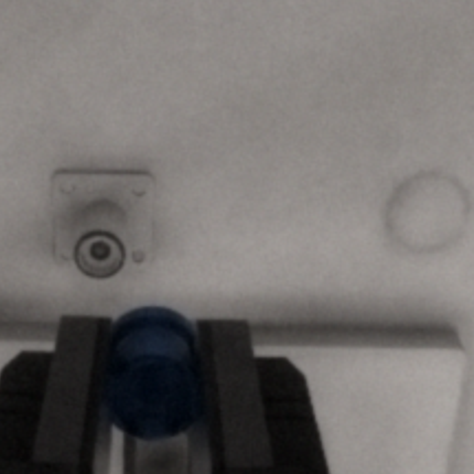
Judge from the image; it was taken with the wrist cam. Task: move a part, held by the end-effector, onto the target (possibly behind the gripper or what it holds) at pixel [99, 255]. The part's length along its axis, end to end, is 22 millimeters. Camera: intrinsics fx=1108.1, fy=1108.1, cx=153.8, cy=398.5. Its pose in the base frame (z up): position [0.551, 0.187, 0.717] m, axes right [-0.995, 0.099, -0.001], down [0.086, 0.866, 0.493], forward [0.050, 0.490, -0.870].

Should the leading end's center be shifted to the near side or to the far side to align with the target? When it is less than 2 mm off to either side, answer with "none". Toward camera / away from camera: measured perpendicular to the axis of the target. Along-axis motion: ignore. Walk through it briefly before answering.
Leading end at (152, 349), target at (99, 255)
Gap along the axis ≈ 24.6 mm
Pushed straight on, it lands at (152, 281)
Its miss has a component of 22.1 px to the far side
Scale that way ≈ 5.66 px/mm
Offset = 22.1 / 5.66 = 3.9 mm
Answer: Near side
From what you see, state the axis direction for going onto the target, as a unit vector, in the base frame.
[0.00, 0.00, -1.00]
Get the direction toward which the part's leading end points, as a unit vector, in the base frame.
[0.00, 0.00, -1.00]
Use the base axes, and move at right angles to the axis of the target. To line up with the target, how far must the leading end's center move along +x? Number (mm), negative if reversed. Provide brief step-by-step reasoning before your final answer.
Move right ≈ -9.0 mm, along [-0.99, 0.17, 0.00]
Move to the far side ≈ -3.9 mm, along [0.17, 0.99, 0.00]
x: -9.0 × -0.99 + -3.9 × 0.17 = 8.2 mm
Answer: 8.2
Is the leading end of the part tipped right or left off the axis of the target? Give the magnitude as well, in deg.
0°
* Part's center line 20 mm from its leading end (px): (151, 418)
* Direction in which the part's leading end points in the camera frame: [0.00, -0.49, 0.87]
